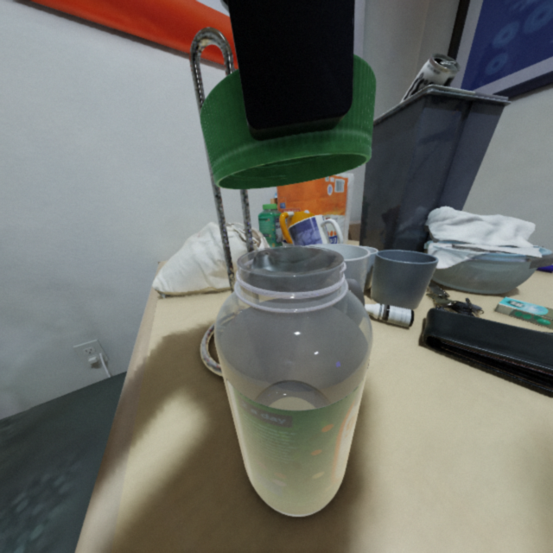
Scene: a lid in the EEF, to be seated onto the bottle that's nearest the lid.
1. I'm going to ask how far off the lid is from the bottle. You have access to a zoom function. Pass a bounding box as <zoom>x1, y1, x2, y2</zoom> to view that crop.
<zoom>140, 100, 390, 350</zoom>
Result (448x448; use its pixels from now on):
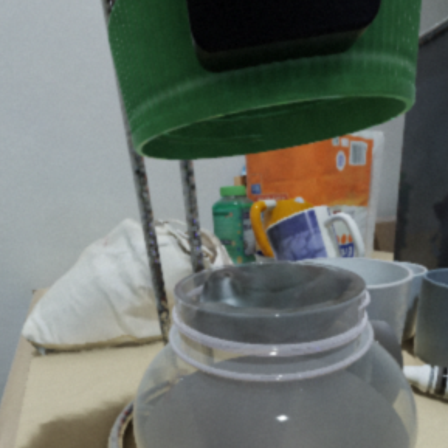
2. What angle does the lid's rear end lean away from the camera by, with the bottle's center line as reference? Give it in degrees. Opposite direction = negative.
-1
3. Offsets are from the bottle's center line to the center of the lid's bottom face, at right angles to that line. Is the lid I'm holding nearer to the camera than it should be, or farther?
It's farther than it should be.
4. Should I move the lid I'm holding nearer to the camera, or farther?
I should move it nearer.
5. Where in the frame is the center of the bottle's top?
x=267, y=280
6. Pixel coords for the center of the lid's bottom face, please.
x=267, y=137
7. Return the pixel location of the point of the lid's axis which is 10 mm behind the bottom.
x=262, y=84
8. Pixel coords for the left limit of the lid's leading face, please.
x=144, y=157
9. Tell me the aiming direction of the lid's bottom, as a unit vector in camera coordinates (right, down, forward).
[0.13, 0.91, 0.38]
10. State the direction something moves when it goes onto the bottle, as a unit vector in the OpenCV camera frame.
[0.05, 0.93, 0.38]
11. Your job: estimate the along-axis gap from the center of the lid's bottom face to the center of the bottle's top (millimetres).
32.9 mm
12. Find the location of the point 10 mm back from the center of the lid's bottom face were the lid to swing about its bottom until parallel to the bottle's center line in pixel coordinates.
x=266, y=84
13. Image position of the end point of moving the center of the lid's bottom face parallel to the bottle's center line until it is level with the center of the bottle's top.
x=269, y=277
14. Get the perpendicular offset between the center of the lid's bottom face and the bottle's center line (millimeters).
2.5 mm
